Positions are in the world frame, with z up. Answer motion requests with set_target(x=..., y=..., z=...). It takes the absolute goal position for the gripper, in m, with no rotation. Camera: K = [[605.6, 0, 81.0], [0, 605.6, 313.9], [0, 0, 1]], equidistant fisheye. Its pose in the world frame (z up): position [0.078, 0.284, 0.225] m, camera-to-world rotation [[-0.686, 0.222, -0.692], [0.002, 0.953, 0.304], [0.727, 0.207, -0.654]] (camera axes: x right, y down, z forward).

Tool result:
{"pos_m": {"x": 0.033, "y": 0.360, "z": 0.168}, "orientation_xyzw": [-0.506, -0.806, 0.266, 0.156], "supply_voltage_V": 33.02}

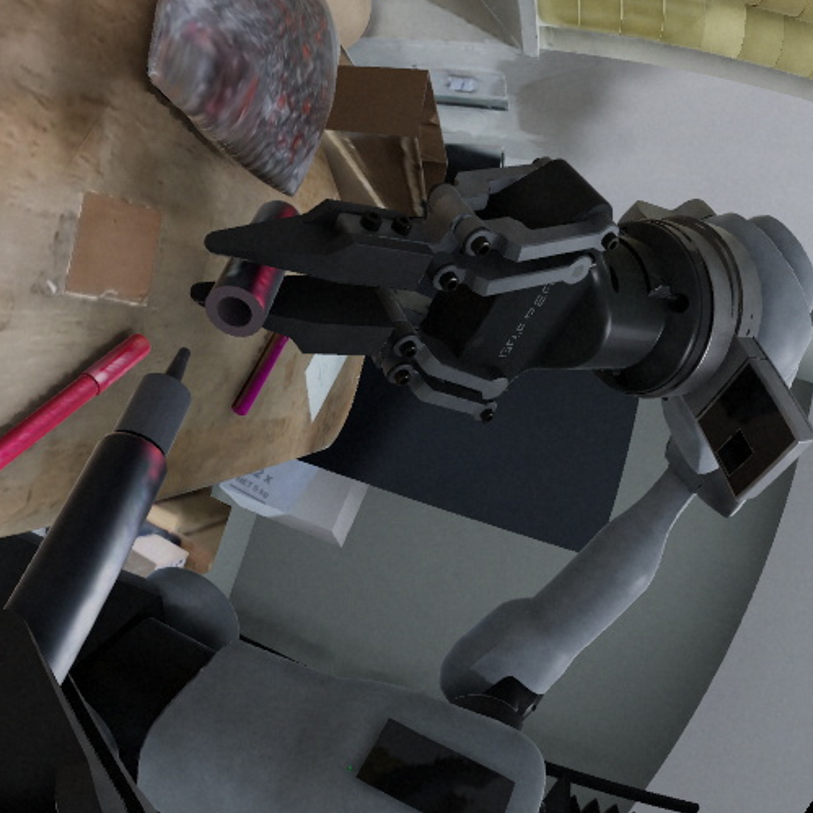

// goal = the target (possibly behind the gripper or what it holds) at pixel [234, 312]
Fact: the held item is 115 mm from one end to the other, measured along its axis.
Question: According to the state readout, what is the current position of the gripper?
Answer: {"x": 0.033, "y": 0.360, "z": 0.168}
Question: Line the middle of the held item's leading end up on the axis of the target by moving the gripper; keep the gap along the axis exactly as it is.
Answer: set_target(x=0.031, y=0.363, z=0.172)
